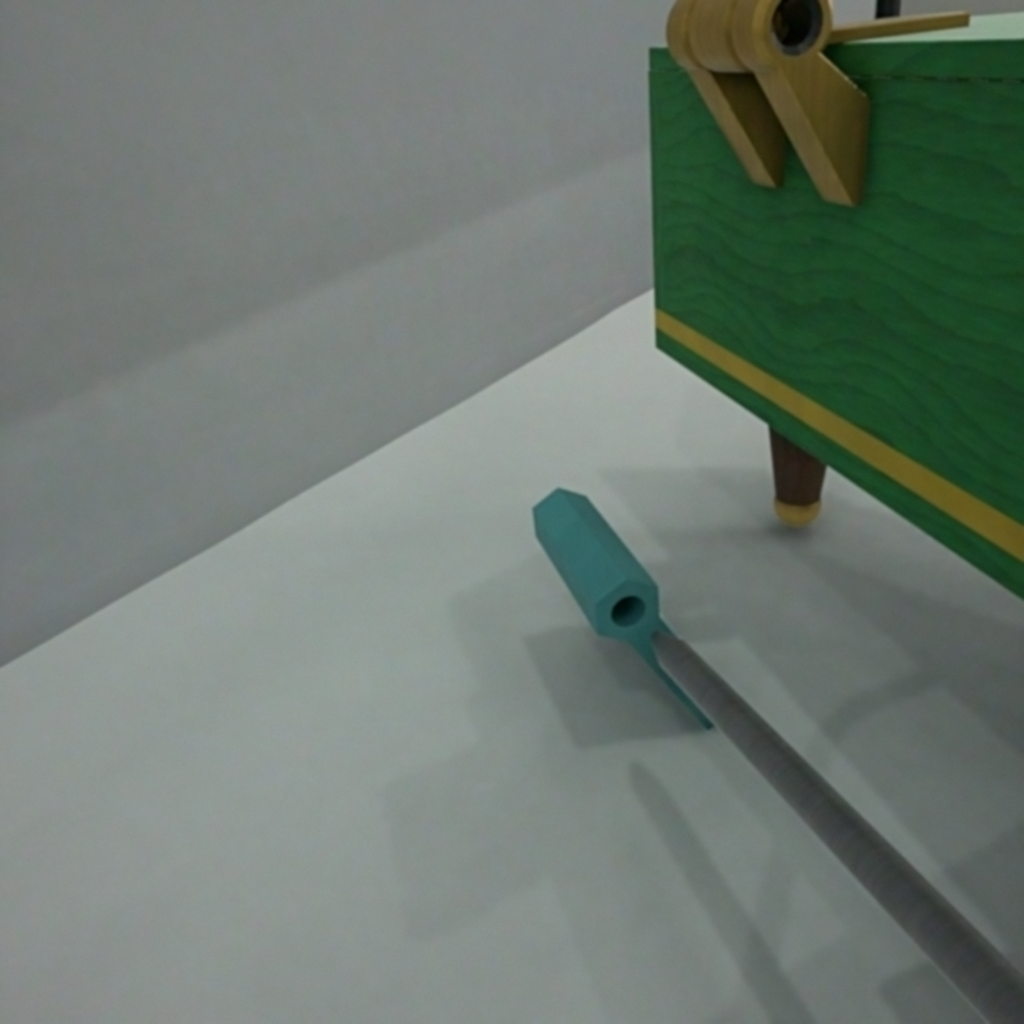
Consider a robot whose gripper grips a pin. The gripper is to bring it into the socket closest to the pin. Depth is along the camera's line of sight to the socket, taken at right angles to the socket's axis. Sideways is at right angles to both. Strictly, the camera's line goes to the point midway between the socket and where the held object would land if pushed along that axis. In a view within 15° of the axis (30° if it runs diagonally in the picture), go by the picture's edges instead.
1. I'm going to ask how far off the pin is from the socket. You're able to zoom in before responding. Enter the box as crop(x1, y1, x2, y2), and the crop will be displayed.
crop(600, 570, 780, 750)
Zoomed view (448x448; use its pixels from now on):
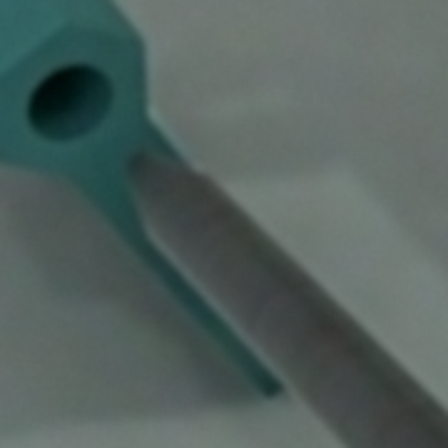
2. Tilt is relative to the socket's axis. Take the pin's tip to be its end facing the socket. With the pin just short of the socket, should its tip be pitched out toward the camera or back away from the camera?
Out toward the camera
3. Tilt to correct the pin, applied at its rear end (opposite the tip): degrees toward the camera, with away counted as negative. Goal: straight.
-4.1°
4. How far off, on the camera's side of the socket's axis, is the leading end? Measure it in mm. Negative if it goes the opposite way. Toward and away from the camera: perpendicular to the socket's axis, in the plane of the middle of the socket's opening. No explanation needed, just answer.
-2
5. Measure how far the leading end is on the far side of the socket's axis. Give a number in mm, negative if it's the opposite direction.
+2
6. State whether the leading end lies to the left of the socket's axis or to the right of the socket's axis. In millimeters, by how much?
1 mm right
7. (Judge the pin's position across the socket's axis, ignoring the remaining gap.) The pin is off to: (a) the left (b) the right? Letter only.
b
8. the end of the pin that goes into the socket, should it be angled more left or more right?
right
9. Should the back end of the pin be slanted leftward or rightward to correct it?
It should be slanted leftward.
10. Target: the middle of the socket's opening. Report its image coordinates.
x=70, y=103
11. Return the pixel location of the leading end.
x=138, y=164
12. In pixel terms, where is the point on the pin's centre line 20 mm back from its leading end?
x=275, y=305
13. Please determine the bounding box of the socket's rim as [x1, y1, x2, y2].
[27, 63, 112, 142]
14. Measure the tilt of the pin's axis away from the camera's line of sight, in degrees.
38.1
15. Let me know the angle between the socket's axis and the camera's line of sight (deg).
39.7
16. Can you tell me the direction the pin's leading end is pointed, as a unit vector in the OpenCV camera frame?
[-0.30, -0.33, 0.90]
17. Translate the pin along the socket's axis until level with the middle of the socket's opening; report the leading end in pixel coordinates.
x=100, y=110
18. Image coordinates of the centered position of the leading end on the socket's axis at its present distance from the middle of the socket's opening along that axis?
x=108, y=156
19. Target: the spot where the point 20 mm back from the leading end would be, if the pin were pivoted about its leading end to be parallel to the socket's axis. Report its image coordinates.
x=262, y=335
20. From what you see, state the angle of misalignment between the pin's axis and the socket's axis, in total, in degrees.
6.5
